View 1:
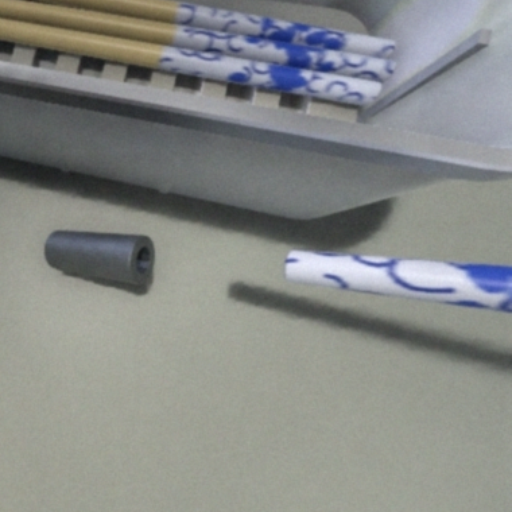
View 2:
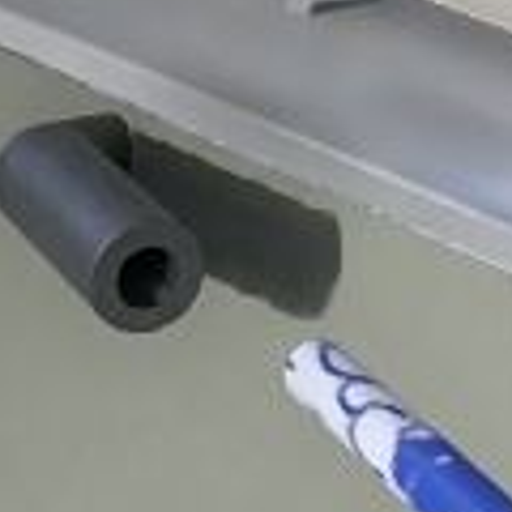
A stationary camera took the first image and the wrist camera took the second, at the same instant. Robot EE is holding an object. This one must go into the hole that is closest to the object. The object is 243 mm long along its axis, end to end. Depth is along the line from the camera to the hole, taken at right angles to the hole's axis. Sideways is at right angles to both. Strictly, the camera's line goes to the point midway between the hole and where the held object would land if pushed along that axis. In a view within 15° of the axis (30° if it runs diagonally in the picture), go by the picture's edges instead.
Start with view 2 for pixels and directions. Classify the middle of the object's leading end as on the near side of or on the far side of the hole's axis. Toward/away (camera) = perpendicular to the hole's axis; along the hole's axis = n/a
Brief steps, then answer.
View 2: leading end at (311, 365), hole at (148, 278)
View 1: leading end at (285, 265), hole at (143, 260)
Let g be the gap along the axis, d the offset away from view 2's camera, and s the offset downward in view 2
s ≈ -5.4 mm
In view 2 it looks 18.5 mm out along the axis: 0.53 g + 0.85 d + 0.02 s = 18.5
In view 1 it looks 30.7 mm out along the axis: 0.88 g + 0.35 d - 0.33 s = 30.7
Solving: g = 32.1 mm, d = 1.9 mm
=> far side
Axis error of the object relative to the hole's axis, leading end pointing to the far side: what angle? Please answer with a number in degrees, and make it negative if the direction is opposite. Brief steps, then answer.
If it were straight, the object would be seen about 36° from end-on
It's seen about 37° from end-on
Its tail end leans 37 - 36 = 1° to the far side, so its leading end points to the near side
=> -1
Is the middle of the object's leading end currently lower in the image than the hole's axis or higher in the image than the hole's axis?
higher
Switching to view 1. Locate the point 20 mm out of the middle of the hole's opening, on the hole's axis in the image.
(218, 269)
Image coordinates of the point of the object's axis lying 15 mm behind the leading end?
(382, 275)
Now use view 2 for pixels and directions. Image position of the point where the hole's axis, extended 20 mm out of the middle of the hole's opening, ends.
(218, 347)
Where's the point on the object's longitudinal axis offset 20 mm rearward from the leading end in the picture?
(402, 449)
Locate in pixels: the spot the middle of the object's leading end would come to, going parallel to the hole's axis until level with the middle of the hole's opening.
(189, 252)
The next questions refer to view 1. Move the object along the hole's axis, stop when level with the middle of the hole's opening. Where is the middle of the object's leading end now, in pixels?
(152, 251)
